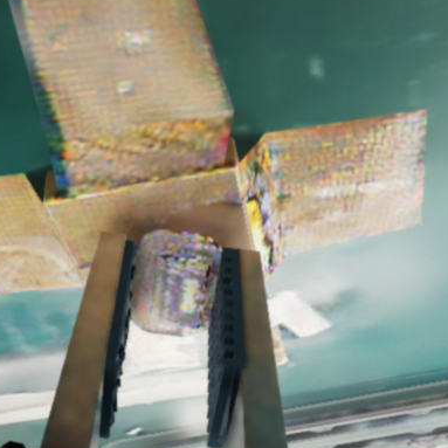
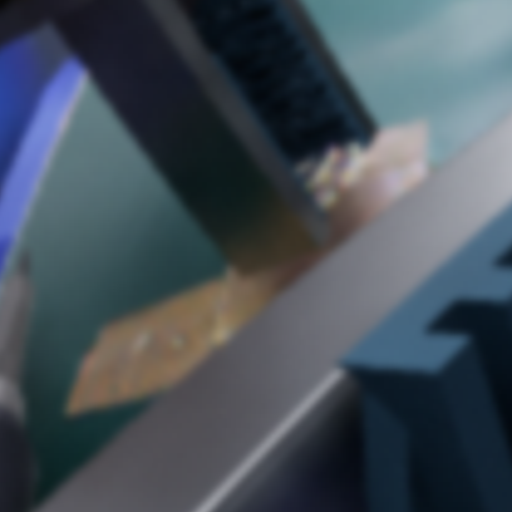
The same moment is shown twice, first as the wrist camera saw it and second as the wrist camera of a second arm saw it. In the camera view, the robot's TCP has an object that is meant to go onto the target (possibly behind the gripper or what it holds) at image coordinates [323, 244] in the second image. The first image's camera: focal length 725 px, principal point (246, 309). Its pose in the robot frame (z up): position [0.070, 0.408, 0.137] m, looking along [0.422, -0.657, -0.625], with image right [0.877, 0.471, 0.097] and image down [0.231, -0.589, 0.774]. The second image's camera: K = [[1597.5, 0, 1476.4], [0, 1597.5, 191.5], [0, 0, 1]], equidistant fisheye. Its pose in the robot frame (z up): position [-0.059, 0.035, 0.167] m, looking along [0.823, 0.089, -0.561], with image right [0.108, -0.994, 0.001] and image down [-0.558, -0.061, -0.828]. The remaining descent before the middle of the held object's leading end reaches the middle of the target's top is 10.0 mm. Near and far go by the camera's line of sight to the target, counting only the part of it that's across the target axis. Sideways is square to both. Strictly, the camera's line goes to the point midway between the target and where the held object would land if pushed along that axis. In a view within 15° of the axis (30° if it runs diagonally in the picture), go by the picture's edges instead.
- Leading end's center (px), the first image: (175, 284)
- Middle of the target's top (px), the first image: (164, 255)
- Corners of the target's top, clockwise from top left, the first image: (39, 202), (239, 164), (268, 300), (105, 328)
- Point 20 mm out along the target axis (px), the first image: (166, 318)
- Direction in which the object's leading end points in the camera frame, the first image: [-0.06, -0.53, 0.84]
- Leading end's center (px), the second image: (307, 196)
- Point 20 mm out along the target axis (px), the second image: (288, 160)
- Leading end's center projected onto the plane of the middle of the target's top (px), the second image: (324, 238)
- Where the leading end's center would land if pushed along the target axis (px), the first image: (174, 254)
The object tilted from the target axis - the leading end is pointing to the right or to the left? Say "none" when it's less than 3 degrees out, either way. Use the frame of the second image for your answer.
Right
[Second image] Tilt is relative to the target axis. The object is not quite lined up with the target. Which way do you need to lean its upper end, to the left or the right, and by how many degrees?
To the right, 18°
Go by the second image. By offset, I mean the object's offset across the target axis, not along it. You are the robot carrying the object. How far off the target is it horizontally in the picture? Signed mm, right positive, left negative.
+1 mm
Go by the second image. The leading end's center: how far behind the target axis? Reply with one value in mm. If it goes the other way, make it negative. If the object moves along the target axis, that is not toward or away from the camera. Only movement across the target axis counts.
2
